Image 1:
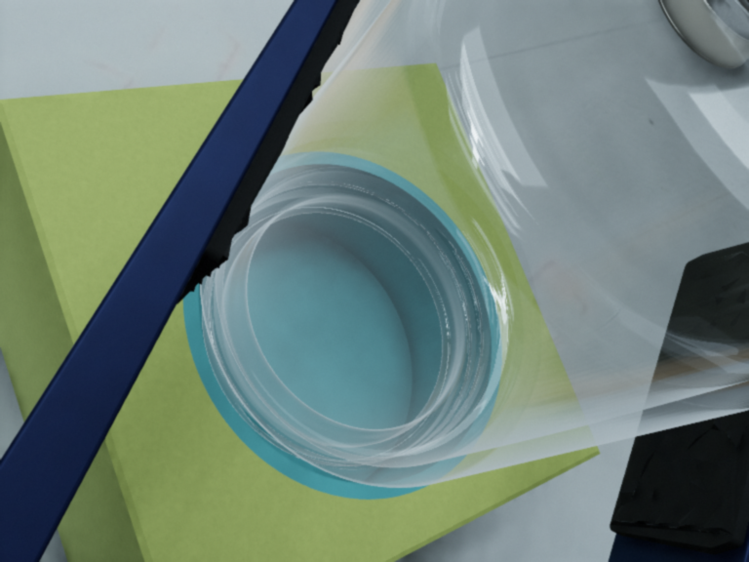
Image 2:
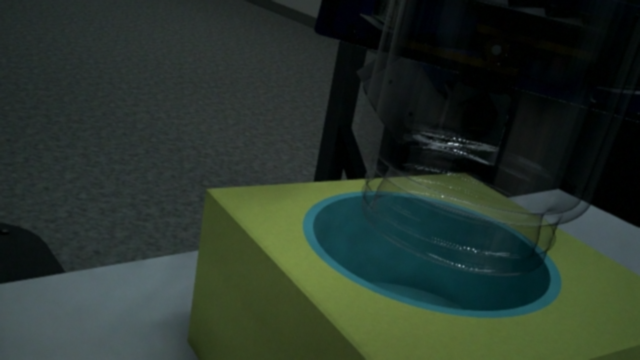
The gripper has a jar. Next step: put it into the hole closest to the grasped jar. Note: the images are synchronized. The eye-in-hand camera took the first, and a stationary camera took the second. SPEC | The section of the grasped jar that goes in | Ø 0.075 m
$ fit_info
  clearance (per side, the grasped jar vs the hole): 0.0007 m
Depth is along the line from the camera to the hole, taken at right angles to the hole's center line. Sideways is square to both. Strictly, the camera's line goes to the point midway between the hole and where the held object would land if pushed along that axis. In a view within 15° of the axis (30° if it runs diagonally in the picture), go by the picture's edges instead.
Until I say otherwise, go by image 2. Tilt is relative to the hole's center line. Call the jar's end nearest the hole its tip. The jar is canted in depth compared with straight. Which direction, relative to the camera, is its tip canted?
Toward the camera

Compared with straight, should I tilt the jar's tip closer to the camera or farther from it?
Farther from the camera.

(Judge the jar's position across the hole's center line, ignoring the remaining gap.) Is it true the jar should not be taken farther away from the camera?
Yes

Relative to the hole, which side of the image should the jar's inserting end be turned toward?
Right

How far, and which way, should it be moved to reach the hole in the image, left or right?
5.2 mm left
